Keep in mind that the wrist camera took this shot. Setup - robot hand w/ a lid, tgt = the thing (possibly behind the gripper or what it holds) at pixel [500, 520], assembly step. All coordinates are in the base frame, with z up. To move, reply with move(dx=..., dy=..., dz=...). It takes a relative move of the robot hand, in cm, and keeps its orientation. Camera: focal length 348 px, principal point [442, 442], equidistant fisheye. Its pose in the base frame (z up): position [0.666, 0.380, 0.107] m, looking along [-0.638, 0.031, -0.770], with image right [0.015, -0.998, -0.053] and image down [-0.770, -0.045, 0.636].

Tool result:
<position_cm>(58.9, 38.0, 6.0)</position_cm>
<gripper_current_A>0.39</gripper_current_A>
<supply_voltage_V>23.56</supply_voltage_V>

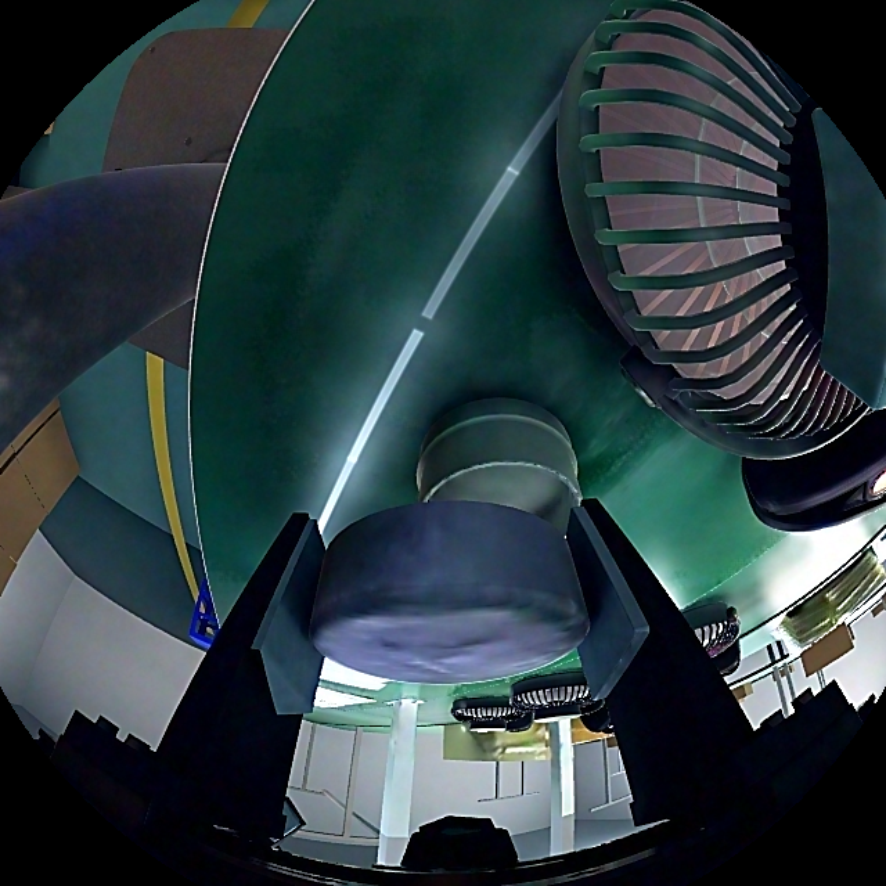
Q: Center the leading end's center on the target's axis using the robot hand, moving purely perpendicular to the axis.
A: move(dx=-1.5, dy=-1.7, dz=0.0)

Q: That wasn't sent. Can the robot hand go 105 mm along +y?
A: move(dx=0.0, dy=10.5, dz=0.0)
